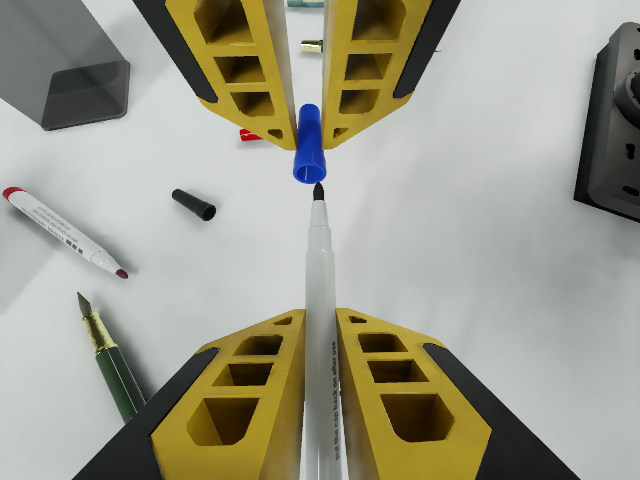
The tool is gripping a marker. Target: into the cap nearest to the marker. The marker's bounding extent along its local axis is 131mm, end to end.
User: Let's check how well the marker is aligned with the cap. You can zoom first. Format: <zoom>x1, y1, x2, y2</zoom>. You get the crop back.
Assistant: <zoom>270, 150, 380, 260</zoom>
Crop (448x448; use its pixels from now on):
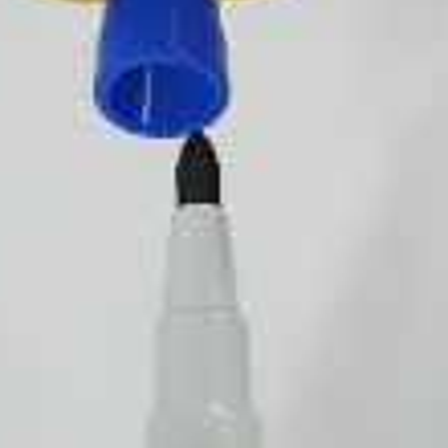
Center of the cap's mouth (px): (162, 99)
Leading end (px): (197, 131)
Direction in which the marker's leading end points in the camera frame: [-0.02, -0.98, 0.19]
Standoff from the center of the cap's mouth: 2.8 mm
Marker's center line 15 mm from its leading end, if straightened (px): (199, 263)
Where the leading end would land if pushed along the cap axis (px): (196, 108)

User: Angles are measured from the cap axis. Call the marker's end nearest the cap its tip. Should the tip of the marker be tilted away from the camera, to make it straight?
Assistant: Yes

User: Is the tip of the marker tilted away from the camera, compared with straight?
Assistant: No

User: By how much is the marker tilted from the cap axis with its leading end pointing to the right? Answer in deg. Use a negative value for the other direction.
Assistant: -0.2
